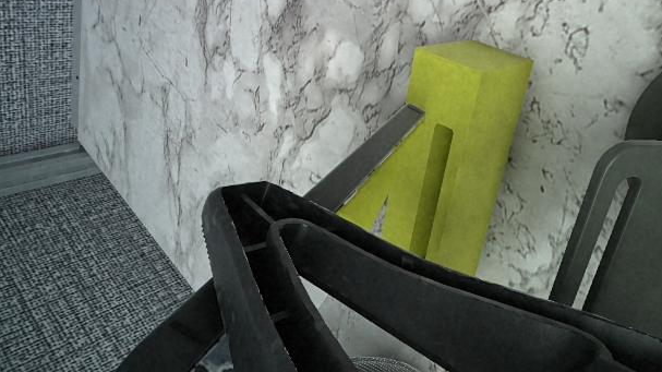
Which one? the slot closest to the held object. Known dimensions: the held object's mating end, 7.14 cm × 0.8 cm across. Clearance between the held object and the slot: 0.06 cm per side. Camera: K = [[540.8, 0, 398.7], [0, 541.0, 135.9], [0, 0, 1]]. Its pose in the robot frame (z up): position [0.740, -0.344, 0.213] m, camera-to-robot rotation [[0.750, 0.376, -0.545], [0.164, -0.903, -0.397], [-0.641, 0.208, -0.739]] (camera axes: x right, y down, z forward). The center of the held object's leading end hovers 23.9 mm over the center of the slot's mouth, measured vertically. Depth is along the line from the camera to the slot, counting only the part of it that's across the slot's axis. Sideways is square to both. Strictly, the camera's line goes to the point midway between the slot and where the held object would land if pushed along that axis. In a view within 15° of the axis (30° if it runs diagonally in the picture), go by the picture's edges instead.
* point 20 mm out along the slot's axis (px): [397, 219]

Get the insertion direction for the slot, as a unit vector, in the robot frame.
[0.00, 0.00, -1.00]

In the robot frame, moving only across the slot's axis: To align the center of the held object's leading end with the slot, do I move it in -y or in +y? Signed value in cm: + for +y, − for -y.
-1.67
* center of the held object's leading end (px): [385, 178]

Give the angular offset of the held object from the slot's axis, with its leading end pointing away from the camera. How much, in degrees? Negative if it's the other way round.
19

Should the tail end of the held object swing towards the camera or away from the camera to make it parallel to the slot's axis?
away
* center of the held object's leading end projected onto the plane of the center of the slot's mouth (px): [423, 163]
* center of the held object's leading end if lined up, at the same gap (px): [391, 222]

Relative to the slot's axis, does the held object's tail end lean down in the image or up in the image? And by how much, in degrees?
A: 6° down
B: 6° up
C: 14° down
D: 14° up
C

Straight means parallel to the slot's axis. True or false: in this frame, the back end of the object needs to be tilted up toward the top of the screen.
True

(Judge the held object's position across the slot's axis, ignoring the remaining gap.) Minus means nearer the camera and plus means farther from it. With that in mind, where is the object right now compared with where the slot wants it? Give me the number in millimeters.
-7.1 mm
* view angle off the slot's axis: 42°

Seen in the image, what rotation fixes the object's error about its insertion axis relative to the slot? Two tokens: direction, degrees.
anticlockwise 14
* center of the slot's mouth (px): [427, 204]
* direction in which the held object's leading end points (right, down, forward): [0.29, -0.30, 0.91]

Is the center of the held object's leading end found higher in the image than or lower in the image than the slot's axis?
higher

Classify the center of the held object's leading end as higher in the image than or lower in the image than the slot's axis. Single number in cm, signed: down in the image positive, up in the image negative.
-1.65

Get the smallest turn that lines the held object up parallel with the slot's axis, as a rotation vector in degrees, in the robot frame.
[3, -23, 0]
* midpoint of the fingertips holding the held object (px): [182, 353]
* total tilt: 23°
